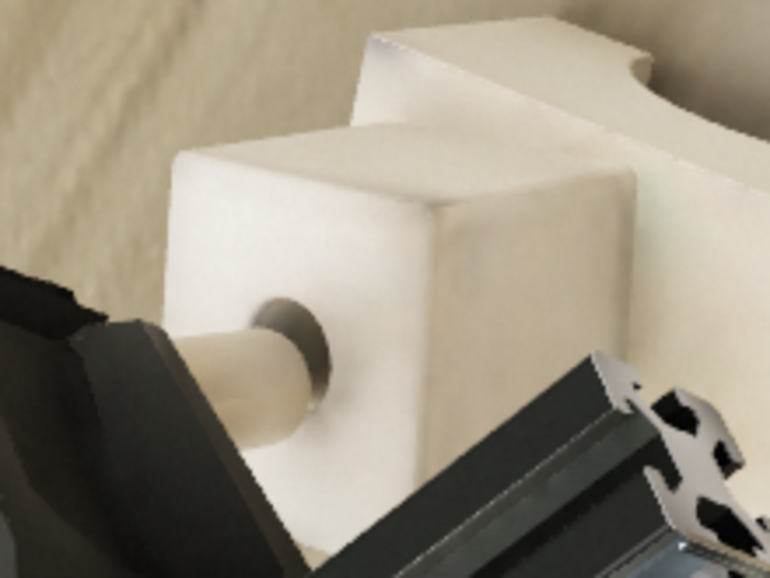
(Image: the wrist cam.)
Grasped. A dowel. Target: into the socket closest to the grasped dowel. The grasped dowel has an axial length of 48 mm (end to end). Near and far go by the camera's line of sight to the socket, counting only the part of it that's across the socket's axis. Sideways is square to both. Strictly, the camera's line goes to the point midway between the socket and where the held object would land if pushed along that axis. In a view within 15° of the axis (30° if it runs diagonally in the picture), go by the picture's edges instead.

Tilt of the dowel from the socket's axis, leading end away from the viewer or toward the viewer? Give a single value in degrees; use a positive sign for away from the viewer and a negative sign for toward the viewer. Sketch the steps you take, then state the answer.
Leading end at [264, 386]
10 mm back along its center line: [198, 396]
If it were straight, that would be at [177, 408]
The difference has a component of 20.5 px toward the viewer
At about 8.83 px/mm, that's 20.5 / 8.83 = 2.3 mm
Its tail end leans asin(2.3 / 10) = 13° that way, so its leading end points away from the viewer
=> +13

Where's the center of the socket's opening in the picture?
[284, 357]

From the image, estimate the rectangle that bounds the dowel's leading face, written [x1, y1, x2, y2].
[215, 327, 313, 444]

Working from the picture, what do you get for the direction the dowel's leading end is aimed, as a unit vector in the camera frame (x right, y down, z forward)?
[0.55, 0.14, 0.83]

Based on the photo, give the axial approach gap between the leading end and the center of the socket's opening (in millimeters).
3.2 mm

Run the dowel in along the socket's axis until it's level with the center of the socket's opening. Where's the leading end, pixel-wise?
[290, 379]

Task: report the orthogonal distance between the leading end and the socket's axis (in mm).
1.8 mm
